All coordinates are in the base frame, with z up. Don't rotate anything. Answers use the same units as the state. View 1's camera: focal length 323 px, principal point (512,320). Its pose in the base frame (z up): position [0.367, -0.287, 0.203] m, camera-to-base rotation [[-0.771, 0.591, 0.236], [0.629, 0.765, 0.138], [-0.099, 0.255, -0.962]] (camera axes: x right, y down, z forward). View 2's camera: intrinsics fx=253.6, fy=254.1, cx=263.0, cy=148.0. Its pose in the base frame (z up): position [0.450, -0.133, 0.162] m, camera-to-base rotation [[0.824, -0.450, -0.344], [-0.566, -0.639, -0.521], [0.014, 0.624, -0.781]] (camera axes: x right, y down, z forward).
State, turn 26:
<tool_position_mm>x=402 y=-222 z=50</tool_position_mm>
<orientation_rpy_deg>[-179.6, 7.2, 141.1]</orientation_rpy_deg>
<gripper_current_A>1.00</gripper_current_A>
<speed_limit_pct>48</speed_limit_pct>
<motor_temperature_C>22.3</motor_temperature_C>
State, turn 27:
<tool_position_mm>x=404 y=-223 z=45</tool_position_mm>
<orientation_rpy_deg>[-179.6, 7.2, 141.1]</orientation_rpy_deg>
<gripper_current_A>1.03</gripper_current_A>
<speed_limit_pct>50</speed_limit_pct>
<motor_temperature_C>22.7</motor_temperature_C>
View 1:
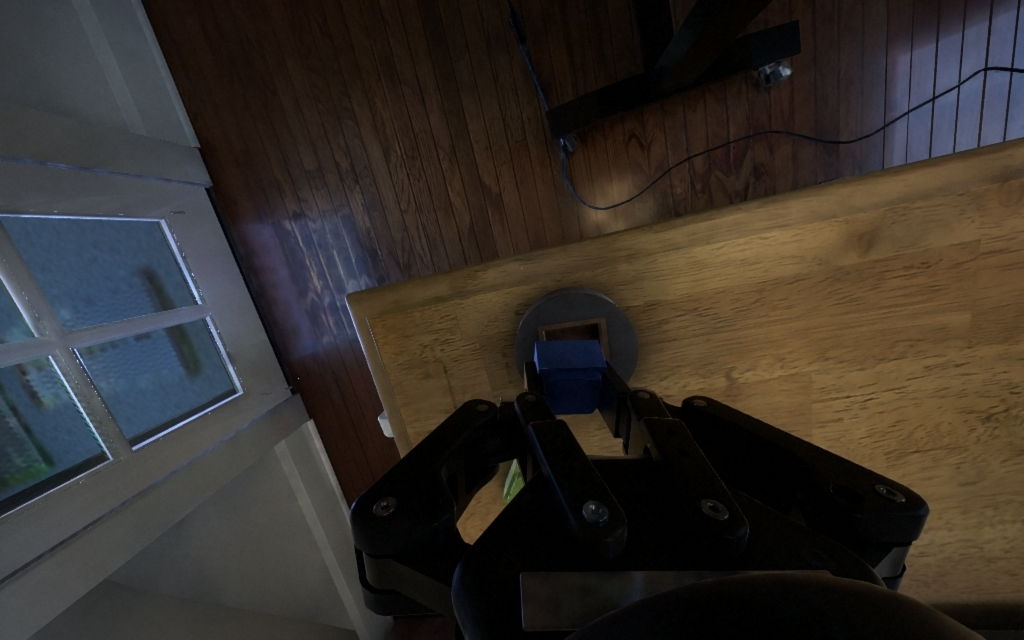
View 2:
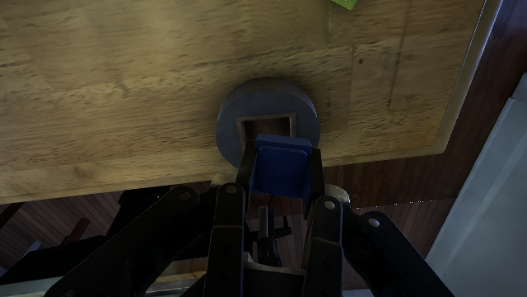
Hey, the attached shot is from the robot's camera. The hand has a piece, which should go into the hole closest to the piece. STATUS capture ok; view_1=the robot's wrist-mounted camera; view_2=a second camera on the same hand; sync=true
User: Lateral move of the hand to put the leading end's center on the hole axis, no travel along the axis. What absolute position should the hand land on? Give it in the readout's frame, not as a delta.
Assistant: x=399 y=-217 z=45
